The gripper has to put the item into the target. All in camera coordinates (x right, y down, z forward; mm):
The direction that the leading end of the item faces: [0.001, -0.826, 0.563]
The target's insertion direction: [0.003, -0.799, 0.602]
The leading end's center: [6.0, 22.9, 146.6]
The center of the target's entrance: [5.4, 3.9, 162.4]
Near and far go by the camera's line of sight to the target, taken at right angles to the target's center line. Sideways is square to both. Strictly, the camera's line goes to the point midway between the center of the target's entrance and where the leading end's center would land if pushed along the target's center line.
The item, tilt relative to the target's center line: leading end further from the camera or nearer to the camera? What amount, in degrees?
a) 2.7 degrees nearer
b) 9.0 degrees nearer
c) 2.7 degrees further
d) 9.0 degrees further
a
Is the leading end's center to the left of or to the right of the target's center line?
right
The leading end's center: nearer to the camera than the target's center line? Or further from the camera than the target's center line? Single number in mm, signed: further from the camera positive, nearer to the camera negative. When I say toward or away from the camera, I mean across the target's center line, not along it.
-1.1
